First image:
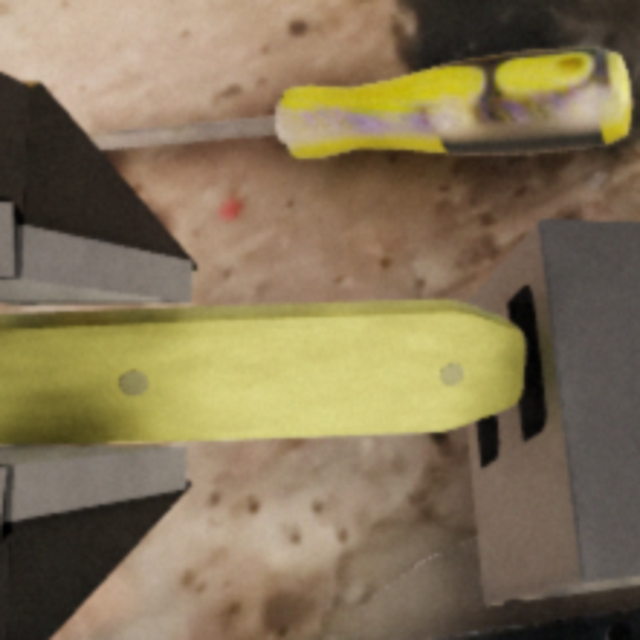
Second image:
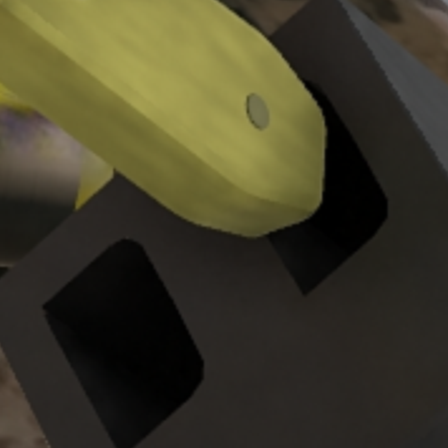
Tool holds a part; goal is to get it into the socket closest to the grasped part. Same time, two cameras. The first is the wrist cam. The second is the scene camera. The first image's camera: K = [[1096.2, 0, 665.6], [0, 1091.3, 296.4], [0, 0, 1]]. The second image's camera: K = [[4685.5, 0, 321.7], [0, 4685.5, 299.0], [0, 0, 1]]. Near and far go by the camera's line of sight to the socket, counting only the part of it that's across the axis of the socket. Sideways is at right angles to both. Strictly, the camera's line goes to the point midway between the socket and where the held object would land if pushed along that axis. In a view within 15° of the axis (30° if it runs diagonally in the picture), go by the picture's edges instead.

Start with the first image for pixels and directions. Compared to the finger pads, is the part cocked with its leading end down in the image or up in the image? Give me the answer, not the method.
Up
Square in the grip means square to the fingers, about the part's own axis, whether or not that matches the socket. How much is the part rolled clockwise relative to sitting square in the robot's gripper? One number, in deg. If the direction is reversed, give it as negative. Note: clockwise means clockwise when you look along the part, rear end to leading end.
15
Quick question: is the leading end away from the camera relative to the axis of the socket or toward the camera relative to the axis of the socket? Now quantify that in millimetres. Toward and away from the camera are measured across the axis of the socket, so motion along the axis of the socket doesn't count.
0.2 mm away
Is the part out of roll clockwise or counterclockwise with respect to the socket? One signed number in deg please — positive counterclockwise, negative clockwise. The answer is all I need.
-29
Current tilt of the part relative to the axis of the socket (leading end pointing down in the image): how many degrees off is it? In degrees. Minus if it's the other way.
1
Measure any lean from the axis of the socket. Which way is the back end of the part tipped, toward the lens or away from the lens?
Away from the lens
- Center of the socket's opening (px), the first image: (527, 361)
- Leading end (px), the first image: (520, 363)
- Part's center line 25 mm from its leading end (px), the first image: (372, 366)
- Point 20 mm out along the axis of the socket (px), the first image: (411, 365)
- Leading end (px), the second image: (298, 177)
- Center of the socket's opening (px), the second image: (305, 181)
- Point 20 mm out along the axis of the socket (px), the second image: (193, 91)
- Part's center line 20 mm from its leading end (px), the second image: (180, 90)
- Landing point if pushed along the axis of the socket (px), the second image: (304, 182)
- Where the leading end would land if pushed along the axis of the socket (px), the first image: (526, 362)
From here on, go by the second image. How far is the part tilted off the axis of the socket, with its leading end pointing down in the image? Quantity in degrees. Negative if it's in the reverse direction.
-1
